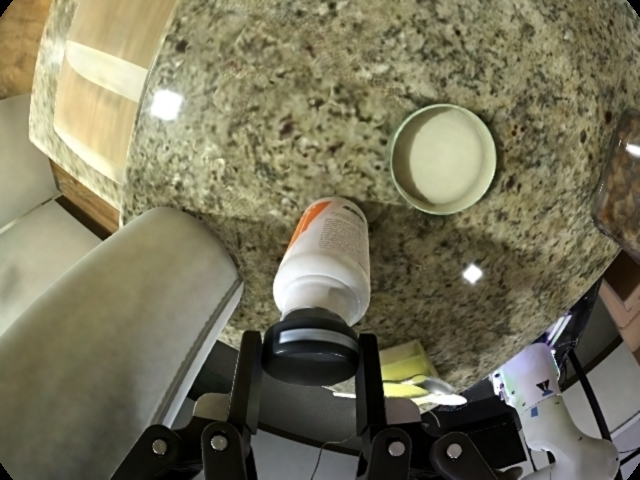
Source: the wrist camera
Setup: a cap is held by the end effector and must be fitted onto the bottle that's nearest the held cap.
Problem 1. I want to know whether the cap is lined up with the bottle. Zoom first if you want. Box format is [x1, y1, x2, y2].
[230, 270, 380, 420]
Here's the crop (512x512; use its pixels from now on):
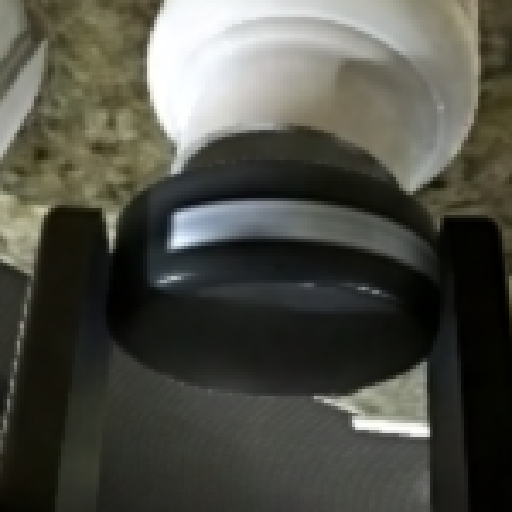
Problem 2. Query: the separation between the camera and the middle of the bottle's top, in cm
12.2 cm
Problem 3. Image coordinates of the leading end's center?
(276, 245)
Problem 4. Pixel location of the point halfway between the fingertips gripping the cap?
(275, 251)
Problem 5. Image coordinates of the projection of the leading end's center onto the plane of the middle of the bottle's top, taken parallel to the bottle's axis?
(284, 207)
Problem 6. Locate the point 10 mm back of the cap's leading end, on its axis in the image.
(275, 316)
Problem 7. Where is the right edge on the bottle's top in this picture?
(406, 231)
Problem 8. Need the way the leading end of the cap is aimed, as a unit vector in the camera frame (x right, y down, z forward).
[0.00, -0.64, 0.77]
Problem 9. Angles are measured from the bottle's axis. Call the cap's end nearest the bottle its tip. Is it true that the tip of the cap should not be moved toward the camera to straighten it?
Yes
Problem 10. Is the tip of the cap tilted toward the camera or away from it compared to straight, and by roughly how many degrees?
Toward the camera, 9°
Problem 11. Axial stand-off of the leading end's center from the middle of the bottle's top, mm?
6.4 mm
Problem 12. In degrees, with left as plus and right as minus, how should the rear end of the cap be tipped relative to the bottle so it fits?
+9°
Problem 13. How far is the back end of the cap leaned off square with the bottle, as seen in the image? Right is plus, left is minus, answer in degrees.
9°
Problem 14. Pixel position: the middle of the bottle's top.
(286, 209)
